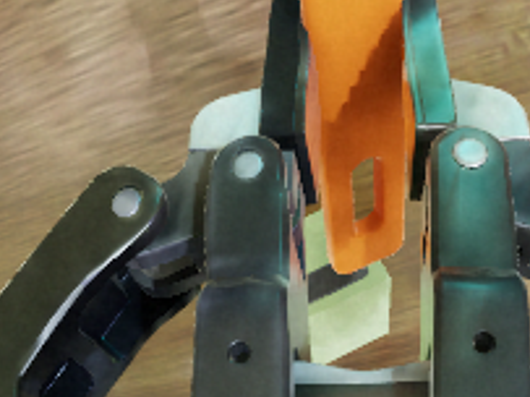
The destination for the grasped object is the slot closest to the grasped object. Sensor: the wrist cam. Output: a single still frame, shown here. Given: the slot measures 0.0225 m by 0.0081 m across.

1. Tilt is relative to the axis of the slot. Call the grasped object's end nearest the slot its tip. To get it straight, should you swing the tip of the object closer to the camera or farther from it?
farther
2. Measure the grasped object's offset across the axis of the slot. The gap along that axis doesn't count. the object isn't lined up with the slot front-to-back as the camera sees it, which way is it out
forward, toward the camera
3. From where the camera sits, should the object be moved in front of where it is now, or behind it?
behind
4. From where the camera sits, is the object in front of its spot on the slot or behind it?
in front
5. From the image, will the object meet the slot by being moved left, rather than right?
Yes
